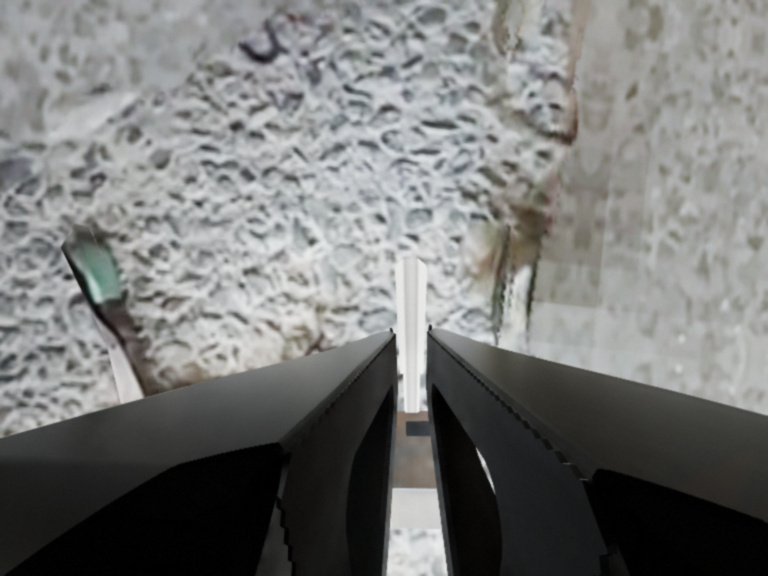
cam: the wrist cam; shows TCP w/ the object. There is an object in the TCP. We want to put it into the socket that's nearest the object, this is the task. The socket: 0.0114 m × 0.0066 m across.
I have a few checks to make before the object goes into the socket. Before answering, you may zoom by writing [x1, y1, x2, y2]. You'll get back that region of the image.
[330, 340, 450, 460]
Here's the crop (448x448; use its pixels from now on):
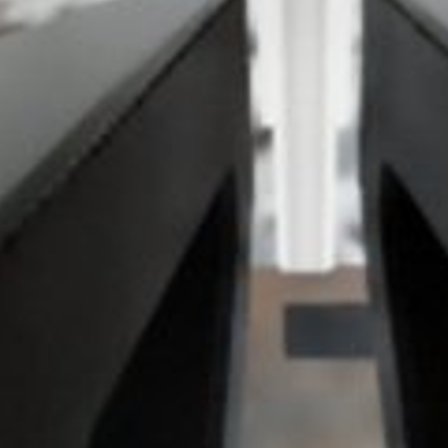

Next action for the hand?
Tilt the object's tail end 3° away from the viewer, pivoting on its leading end. Shift the object 3.0 mm to the right and 3.0 mm away from the viewer. Then guide it straight in.
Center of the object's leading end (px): x=305, y=257
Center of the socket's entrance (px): x=333, y=330
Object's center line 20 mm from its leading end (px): x=304, y=139
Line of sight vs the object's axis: 29°
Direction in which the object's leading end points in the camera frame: [0.06, 0.80, 0.60]
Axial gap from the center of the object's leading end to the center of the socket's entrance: 18.7 mm
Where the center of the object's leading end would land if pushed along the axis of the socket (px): x=307, y=355
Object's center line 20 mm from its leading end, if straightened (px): x=303, y=130
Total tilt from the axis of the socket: 3°
